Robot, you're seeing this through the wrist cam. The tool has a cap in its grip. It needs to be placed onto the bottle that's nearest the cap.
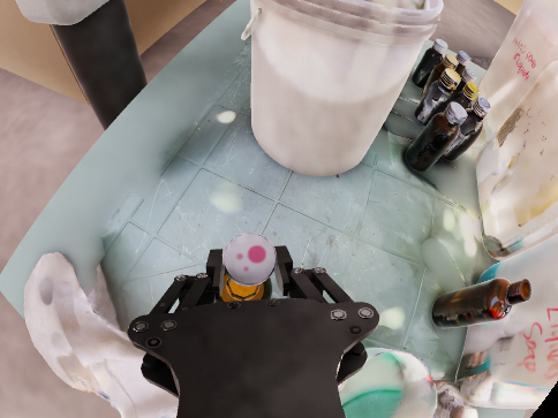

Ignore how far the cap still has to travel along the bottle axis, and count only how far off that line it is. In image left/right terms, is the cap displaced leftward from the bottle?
No
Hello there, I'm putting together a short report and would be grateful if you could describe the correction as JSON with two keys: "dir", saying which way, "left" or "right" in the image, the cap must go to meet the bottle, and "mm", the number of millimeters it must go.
{"dir": "left", "mm": 1.9}
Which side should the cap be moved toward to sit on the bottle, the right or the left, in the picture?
left
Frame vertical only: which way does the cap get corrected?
Toward the bottom
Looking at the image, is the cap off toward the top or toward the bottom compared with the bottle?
It's off toward the top of the image.
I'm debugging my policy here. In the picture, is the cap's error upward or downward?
Upward
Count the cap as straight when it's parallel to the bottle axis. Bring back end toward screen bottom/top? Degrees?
Toward screen top, 6°
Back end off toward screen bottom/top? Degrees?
Toward screen bottom, 6°
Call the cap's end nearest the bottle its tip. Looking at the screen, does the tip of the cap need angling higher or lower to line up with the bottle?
Lower
